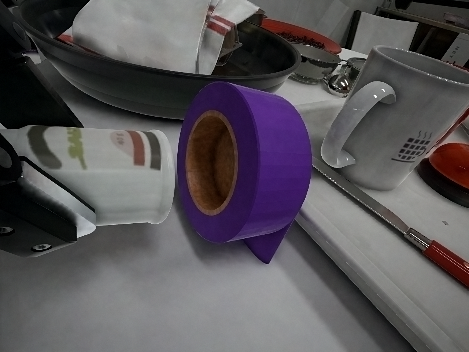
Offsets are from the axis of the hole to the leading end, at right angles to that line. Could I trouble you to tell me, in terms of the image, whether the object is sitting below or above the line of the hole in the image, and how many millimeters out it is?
Below, 7 mm
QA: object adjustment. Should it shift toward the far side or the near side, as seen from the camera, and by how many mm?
Near side, 7 mm
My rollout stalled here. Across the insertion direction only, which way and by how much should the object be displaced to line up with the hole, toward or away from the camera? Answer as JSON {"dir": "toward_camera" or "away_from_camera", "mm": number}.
{"dir": "toward_camera", "mm": 7}
